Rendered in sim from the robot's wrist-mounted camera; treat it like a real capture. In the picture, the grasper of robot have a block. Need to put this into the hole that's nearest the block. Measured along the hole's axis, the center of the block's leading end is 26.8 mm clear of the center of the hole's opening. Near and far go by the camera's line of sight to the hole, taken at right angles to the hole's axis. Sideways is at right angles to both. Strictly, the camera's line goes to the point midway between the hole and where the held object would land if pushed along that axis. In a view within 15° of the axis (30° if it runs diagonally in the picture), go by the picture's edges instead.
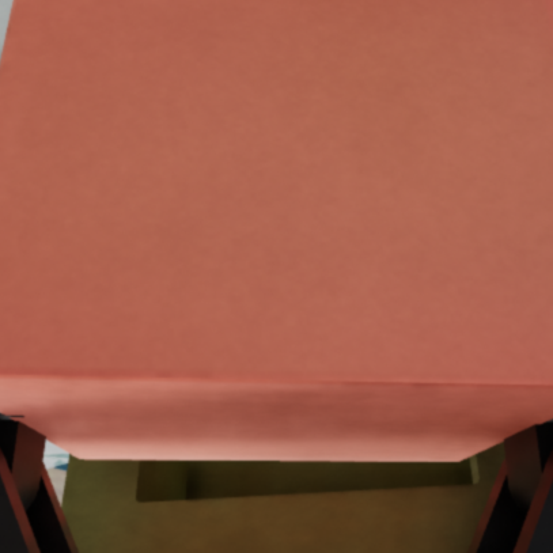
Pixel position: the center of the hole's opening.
(299, 339)

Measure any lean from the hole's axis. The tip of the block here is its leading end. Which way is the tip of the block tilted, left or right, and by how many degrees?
Left, 10.5 degrees

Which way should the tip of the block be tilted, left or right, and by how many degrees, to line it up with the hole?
Right, 10.5 degrees

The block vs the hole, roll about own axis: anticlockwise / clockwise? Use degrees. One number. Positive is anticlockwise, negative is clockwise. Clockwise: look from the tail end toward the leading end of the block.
-0.9

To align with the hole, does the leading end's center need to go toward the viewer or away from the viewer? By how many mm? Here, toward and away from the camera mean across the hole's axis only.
0.2 mm toward

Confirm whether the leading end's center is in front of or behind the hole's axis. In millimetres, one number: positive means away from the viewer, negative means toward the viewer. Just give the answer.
0.2

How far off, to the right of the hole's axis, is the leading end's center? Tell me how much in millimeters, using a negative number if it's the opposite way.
-0.3

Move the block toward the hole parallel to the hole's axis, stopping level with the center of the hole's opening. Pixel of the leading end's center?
(298, 339)

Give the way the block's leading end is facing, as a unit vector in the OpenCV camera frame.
[-0.08, 0.43, 0.90]

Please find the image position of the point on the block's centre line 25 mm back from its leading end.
(281, 238)

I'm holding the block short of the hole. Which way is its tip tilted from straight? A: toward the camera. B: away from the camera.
B

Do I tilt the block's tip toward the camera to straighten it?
Yes.
